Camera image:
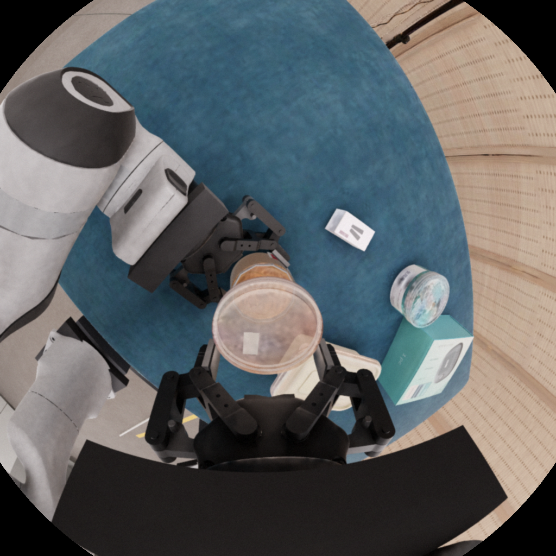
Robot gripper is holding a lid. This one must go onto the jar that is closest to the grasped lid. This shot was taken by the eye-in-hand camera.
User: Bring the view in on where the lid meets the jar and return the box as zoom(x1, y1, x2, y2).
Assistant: zoom(170, 200, 370, 400)
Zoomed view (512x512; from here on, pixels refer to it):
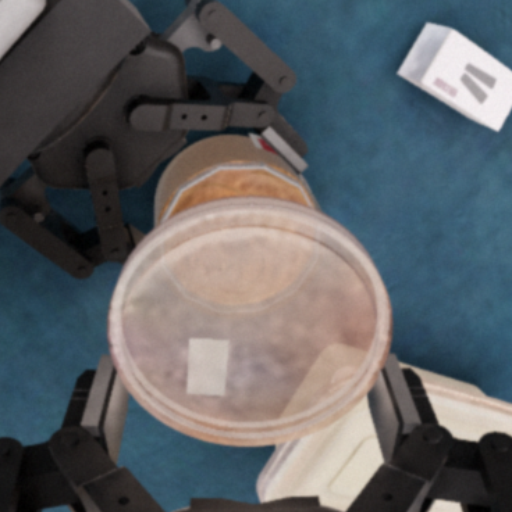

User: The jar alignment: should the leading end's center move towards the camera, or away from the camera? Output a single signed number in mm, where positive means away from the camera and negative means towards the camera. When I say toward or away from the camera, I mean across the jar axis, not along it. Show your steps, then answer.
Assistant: Leading end at (249, 324), jar at (241, 243)
Gap along the axis ≈ 98.5 mm
Pushed straight on, it lands at (222, 211)
Its miss has a component of 36.0 px towards the camera
Scale that way ≈ 1.94 px/mm
Offset = 36.0 / 1.94 = 18.6 mm
So: 18.6

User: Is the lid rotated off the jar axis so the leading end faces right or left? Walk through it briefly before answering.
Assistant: Leading end at (249, 324)
10 mm back along its center line: (250, 341)
If it were straight, that would be at (254, 341)
The difference has a component of 3.5 px left
At about 3.34 px/mm, that's 3.5 / 3.34 = 1.0 mm
Its rear end leans asin(1.0 / 10) = 6° that way, so its leading end points right
So: right

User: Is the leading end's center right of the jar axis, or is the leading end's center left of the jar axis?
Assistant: left
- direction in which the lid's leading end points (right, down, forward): [-0.06, -0.35, 0.93]
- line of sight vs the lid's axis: 33°
